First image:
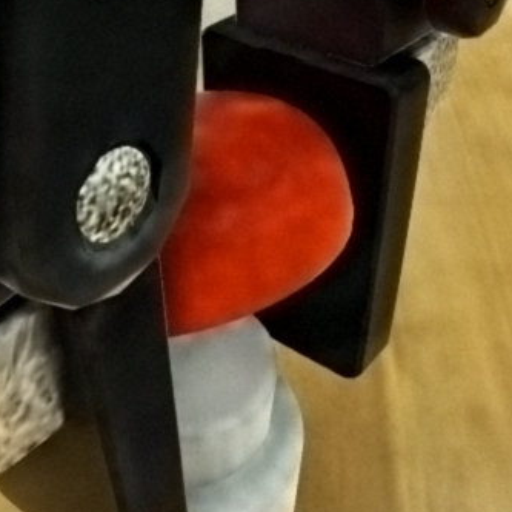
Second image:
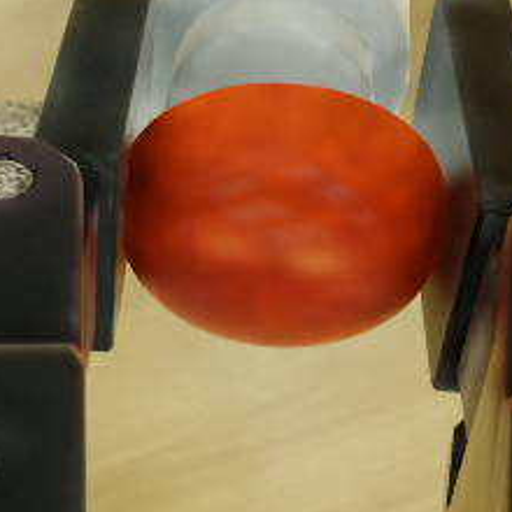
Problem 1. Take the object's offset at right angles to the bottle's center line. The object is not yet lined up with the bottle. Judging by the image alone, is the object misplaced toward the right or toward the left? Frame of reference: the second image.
Toward the right
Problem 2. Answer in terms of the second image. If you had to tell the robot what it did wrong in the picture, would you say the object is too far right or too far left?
I'd say it's too far right.
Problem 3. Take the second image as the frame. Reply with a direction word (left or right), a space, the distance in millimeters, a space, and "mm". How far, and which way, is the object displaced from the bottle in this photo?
right 1.6 mm
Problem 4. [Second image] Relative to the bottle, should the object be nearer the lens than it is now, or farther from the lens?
Farther
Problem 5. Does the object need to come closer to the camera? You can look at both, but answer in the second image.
No.
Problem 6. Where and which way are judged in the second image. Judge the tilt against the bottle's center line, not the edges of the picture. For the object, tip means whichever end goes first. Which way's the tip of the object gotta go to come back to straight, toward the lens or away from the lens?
Away
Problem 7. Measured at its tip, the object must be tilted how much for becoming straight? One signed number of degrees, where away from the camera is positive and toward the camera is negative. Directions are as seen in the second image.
+20°
